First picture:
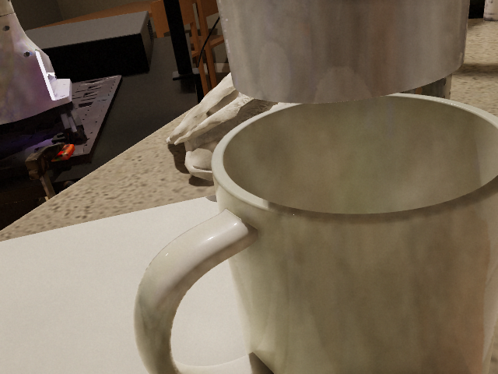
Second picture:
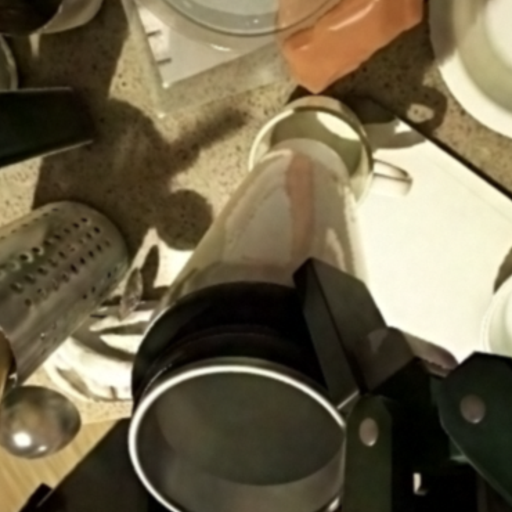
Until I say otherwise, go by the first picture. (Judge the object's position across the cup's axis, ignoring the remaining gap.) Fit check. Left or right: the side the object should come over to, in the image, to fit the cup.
Right

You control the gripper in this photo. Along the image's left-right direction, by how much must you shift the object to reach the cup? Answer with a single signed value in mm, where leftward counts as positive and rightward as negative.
-3.6 mm

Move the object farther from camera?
No

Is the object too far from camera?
Yes

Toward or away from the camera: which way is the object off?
Away from the camera
